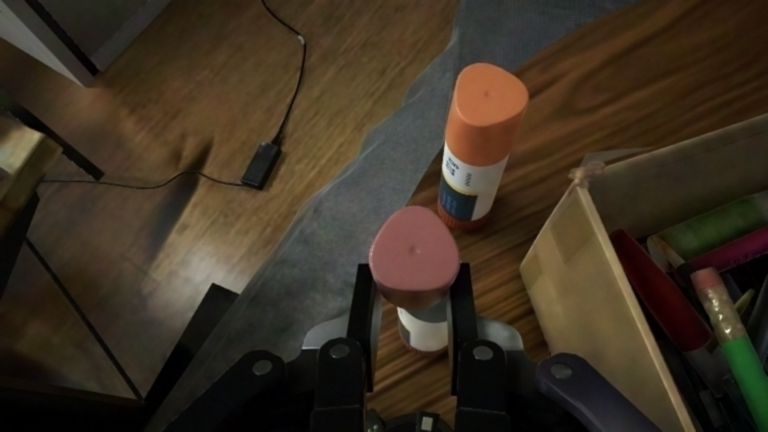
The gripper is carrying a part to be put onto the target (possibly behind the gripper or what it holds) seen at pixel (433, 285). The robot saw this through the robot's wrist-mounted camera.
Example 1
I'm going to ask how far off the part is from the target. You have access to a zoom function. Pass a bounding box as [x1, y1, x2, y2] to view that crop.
[320, 180, 500, 360]
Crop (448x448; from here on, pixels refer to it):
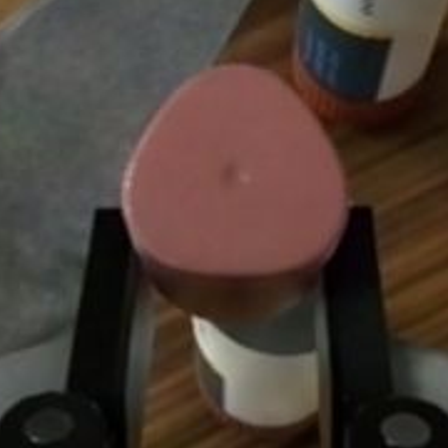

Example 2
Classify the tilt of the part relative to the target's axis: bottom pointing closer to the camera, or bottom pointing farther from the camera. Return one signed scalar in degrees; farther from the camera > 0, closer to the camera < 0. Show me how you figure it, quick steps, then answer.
If it were straight, the part would be seen about 16° from end-on
It's seen about 13° from end-on
Its rear end leans 16 - 13 = 3° closer to the camera, so its bottom points farther from the camera
Answer: +3

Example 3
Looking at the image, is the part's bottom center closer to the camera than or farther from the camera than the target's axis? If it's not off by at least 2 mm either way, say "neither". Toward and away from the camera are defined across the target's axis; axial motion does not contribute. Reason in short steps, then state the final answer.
Bottom at (233, 221), target at (283, 262)
Gap along the axis ≈ 13.3 mm
Pushed straight on, it lands at (232, 248)
Its miss has a component of 9.1 px farther from the camera
Scale that way ≈ 6.82 px/mm
Offset = 9.1 / 6.82 = 1.3 mm
Answer: neither

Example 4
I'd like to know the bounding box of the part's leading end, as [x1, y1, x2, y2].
[130, 123, 336, 324]

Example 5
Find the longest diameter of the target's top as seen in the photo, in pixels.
190 px

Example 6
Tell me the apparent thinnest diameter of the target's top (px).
183 px

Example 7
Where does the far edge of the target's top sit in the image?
(290, 172)

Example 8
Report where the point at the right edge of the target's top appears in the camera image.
(378, 271)

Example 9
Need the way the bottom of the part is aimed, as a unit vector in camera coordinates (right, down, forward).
[0.04, 0.31, 0.95]

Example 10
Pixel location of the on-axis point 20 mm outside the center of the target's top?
(289, 222)

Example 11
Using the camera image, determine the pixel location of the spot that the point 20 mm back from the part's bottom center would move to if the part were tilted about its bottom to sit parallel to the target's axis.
(235, 174)

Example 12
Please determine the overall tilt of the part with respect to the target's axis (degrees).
3 degrees
